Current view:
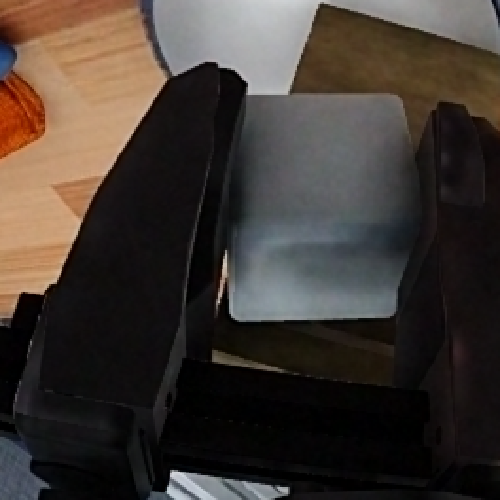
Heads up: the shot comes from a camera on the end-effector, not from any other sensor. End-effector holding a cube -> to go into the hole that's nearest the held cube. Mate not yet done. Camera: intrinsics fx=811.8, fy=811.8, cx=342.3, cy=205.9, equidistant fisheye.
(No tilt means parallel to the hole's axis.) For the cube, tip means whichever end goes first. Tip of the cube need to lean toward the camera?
Yes

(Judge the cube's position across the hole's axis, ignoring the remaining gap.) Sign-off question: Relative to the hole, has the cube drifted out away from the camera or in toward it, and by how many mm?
In toward the camera, 4.6 mm

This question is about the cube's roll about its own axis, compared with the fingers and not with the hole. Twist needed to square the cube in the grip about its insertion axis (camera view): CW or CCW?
CW

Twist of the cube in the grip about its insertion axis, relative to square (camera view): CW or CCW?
CCW

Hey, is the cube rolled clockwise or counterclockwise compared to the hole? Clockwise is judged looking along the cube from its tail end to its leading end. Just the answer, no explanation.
counterclockwise

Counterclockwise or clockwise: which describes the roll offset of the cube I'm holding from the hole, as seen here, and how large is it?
Counterclockwise, 17°.

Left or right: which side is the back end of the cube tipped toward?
Left

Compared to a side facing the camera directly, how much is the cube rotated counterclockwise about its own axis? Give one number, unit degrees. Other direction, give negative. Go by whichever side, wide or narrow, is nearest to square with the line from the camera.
13
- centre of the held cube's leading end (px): [306, 257]
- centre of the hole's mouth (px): [366, 264]
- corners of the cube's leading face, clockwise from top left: [224, 197], [374, 196], [395, 320], [228, 326]
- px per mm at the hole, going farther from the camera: 5.1
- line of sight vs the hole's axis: 36 deg
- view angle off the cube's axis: 34 deg
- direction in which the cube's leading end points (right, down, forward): [-0.13, 0.60, 0.79]
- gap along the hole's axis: 2.2 mm
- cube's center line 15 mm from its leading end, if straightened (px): [325, 198]
